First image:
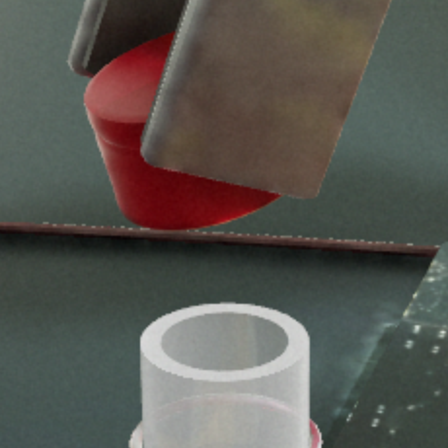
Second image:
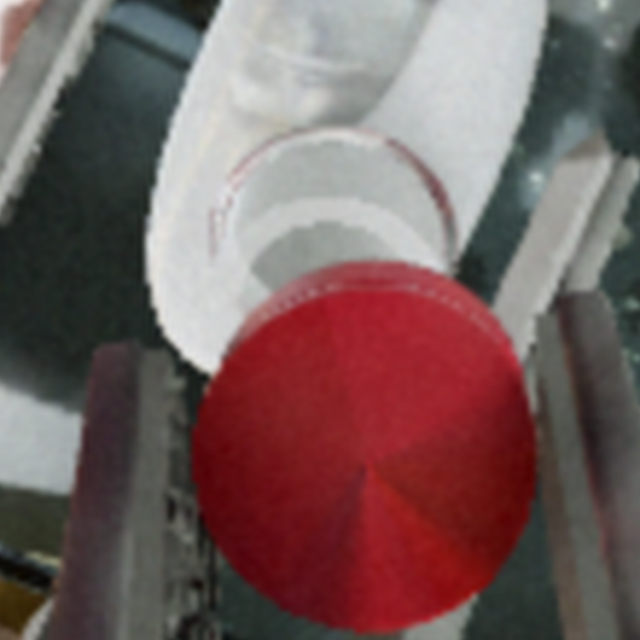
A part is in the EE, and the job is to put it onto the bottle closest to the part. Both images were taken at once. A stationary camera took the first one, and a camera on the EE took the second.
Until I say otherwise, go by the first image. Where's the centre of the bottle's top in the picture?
[224, 341]
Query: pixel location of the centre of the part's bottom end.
[218, 174]
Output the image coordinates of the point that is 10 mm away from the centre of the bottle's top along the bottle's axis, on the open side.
[224, 280]
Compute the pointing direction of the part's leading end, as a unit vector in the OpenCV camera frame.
[0.25, 0.84, 0.49]
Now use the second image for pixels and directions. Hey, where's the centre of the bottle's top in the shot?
[329, 304]
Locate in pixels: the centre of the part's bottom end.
[372, 418]
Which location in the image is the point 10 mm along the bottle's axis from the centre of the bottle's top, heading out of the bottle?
[326, 346]
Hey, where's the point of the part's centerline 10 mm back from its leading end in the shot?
[370, 443]
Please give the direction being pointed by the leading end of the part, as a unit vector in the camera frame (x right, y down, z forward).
[-0.06, -0.11, 0.99]
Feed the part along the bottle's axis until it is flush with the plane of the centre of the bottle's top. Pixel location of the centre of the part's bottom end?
[374, 307]
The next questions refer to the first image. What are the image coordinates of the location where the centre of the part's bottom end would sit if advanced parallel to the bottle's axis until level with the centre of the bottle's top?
[220, 326]
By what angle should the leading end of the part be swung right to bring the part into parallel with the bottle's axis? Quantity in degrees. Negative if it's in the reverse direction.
-15.8
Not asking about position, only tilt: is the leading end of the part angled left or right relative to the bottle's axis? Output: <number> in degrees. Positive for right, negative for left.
15.8
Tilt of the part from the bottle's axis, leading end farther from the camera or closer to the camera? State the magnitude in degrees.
3.9° farther
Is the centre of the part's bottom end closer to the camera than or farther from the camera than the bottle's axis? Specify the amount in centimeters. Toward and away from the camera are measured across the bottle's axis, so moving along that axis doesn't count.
0.48 cm farther
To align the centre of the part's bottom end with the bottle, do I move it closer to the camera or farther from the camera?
Closer
